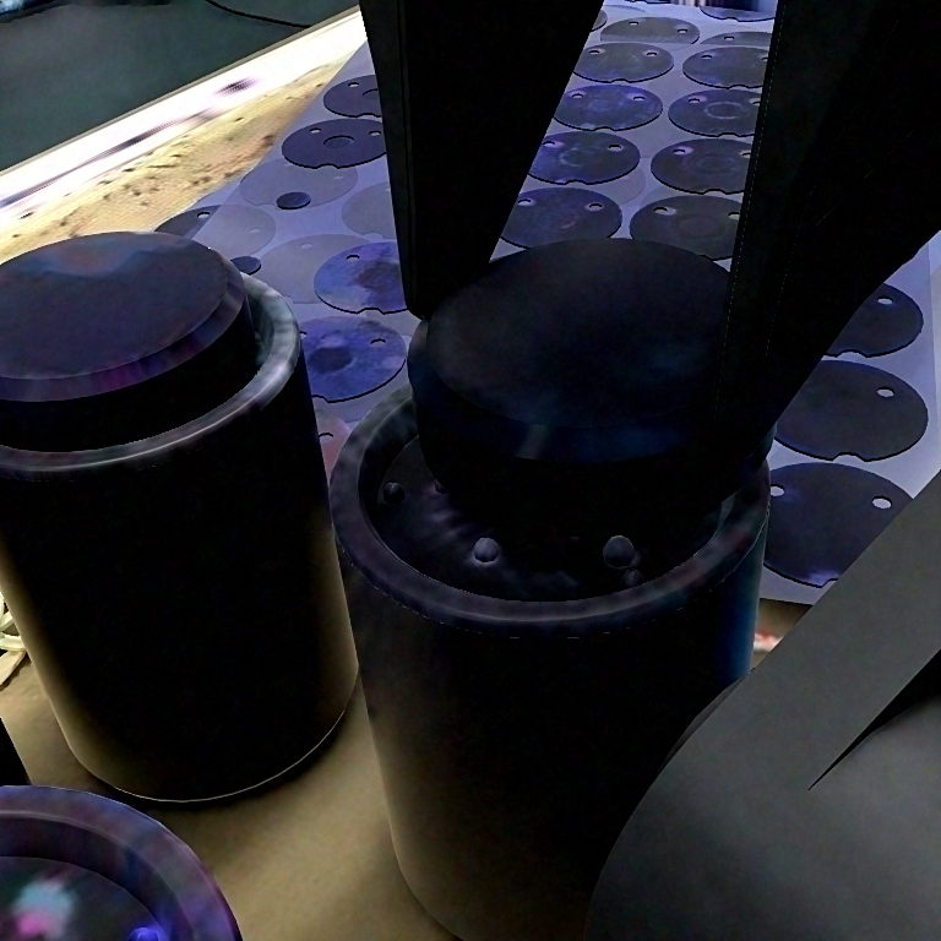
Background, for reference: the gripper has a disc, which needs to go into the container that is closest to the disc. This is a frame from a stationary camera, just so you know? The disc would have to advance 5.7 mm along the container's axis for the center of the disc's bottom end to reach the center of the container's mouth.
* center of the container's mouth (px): (546, 464)
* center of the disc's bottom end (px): (594, 413)
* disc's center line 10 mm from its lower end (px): (592, 363)
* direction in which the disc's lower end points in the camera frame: [0.11, 0.75, 0.65]
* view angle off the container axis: 51.2°
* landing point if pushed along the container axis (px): (595, 440)
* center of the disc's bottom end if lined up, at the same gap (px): (545, 437)
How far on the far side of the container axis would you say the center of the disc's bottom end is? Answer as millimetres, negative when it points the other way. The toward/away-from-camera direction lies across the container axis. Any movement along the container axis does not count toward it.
6.2
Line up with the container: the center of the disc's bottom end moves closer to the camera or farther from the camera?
closer
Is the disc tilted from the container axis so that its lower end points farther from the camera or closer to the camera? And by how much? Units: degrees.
1.9° farther
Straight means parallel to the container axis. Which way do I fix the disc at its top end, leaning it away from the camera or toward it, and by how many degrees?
Away from the camera, 1.9°
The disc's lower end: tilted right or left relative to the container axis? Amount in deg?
2.2° right
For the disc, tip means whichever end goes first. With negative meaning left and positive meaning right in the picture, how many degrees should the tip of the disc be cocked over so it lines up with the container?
-2.2°
